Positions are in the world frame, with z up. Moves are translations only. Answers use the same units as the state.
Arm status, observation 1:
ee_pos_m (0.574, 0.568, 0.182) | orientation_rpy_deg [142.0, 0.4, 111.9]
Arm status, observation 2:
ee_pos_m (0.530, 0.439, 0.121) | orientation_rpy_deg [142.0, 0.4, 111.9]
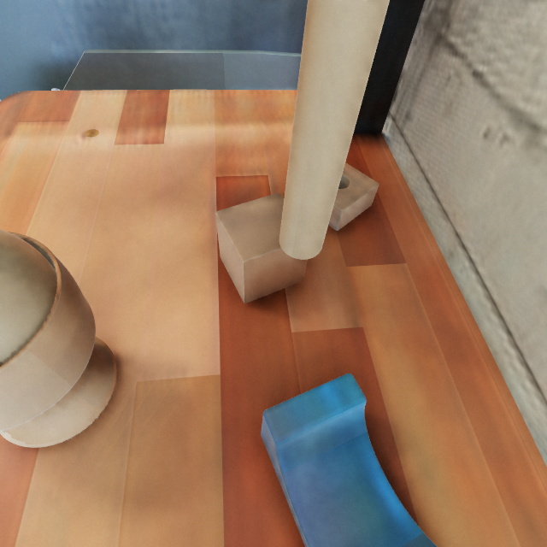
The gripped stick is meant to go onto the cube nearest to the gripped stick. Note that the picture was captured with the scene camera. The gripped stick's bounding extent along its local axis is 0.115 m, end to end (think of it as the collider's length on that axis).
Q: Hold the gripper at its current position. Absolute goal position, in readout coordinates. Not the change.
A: (0.530, 0.439, 0.121)

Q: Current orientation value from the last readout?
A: [142.0, 0.4, 111.9]

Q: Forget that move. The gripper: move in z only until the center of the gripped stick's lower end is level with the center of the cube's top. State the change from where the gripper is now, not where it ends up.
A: (0.000, 0.000, -0.007)
